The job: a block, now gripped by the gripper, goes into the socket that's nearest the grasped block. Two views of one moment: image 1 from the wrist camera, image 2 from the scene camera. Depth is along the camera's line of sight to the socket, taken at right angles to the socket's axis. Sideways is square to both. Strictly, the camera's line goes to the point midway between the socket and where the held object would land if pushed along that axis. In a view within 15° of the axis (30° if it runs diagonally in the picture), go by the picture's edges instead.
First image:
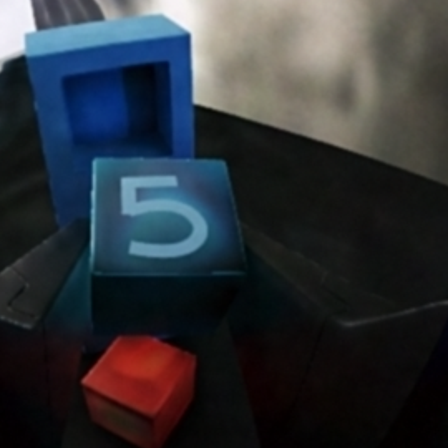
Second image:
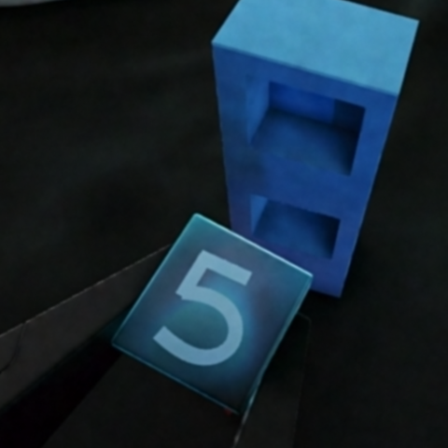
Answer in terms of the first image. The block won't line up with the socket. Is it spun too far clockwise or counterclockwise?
It's spun 5° too far clockwise.
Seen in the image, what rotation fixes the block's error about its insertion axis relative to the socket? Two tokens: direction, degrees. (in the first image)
anticlockwise 5
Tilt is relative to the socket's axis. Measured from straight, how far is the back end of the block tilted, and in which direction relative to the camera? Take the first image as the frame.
12°, away from the camera
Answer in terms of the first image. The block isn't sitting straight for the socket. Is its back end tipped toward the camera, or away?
Away
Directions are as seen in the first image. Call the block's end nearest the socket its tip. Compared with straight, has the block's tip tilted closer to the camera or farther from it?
Closer to the camera.
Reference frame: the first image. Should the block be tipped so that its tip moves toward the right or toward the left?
Its tip should move toward the left.
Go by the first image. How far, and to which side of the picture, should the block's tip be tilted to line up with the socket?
16° to the left
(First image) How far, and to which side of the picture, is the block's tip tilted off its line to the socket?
16° to the right
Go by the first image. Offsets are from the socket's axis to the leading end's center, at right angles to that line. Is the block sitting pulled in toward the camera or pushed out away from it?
Pushed out away from the camera, 6.6 mm.
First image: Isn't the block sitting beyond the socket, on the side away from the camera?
Yes
